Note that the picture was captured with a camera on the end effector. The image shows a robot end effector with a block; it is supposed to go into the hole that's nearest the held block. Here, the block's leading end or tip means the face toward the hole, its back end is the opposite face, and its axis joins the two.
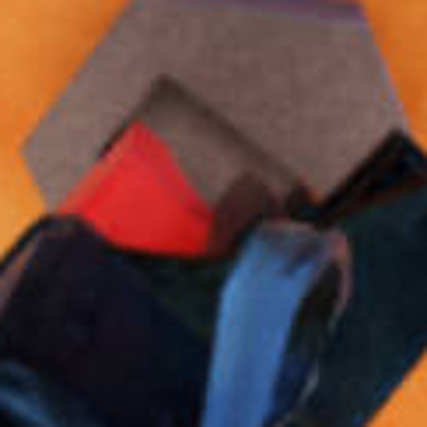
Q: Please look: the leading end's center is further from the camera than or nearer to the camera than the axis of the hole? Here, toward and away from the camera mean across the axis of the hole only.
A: Further
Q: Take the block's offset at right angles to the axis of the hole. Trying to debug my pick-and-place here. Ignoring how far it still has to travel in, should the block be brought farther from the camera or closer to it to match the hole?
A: Closer
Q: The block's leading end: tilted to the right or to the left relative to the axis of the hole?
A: Left
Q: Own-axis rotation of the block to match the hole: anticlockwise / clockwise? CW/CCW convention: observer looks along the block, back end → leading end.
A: Anticlockwise
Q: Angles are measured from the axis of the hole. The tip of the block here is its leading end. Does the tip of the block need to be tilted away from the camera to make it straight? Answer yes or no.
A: no
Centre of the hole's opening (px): x=222, y=189
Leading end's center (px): x=193, y=255
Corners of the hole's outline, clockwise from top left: x=163, y=71, x=358, y=222, x=278, y=302, x=94, y=157
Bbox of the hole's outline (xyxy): [94, 71, 358, 302]
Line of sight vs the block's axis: 22°
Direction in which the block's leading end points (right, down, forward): [0.11, -0.12, 0.99]
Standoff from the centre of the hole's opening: 25.8 mm
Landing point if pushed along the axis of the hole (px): x=206, y=204
